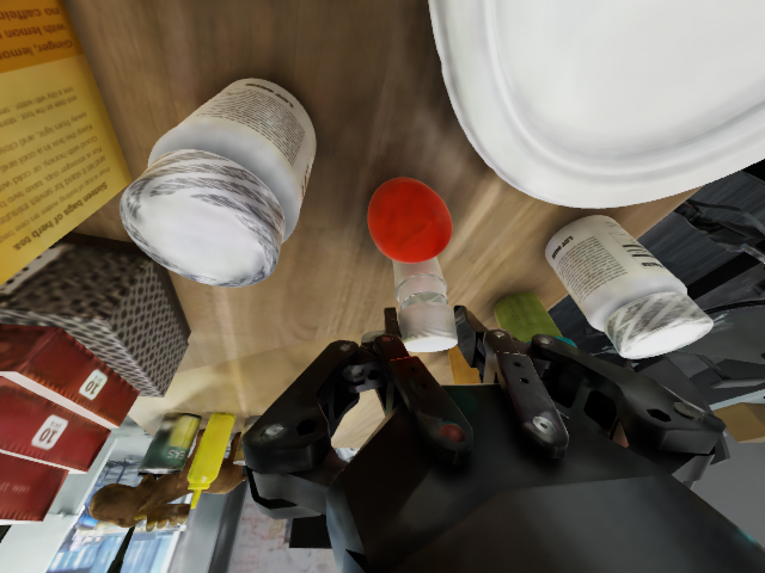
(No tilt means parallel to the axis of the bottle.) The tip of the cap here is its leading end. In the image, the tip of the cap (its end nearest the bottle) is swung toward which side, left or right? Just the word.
right
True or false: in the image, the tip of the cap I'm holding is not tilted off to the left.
True
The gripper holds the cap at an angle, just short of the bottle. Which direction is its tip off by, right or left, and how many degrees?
Right, 3.9 degrees
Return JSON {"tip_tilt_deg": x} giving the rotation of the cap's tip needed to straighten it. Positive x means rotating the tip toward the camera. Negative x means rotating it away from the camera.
{"tip_tilt_deg": -14.1}
